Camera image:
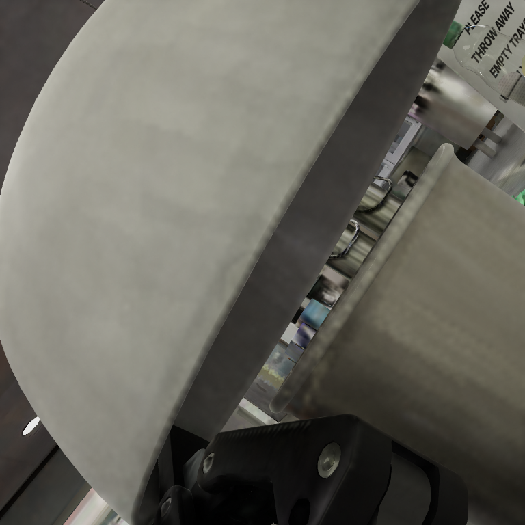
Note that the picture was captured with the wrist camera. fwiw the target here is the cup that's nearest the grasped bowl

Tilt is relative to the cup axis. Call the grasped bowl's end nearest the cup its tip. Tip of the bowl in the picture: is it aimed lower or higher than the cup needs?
higher
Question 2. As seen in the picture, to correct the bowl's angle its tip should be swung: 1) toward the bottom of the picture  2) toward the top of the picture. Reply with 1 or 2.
1
